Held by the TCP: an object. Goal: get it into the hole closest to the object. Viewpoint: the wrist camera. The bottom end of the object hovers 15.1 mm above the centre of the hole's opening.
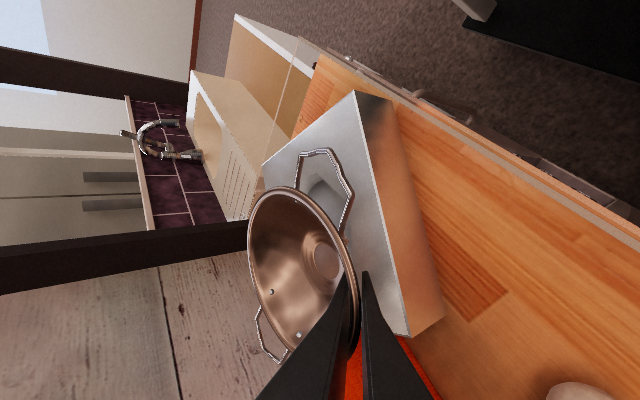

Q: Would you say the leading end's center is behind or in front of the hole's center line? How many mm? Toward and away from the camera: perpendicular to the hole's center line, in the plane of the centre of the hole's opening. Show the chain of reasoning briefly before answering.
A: Leading end at (327, 261), hole at (311, 234)
Gap along the axis ≈ 15.1 mm
Pushed straight in, it lands at (344, 256)
Its miss has a component of 27.7 px toward the viewer
Scale that way ≈ 0.86 px/mm
Offset = 27.7 / 0.86 = 32.2 mm
Answer: 32.2 mm in front
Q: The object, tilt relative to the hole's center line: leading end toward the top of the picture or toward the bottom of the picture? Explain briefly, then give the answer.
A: Leading end at (327, 261)
30 mm back along its center line: (287, 276)
If it were straight, that would be at (286, 271)
The difference has a component of 5.1 px toward the bottom of the picture
At about 1.84 px/mm, that's 5.1 / 1.84 = 2.8 mm
Its rear end leans asin(2.8 / 30) = 5° that way, so its leading end points toward the top of the picture
Answer: Up
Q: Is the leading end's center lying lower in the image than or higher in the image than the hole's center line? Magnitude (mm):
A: 20.3 mm lower
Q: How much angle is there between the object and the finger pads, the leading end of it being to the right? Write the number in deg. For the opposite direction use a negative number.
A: 39
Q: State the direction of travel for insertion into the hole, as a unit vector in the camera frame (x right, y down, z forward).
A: [0.78, -0.06, 0.62]
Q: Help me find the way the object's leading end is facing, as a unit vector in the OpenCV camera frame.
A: [0.76, -0.15, 0.64]
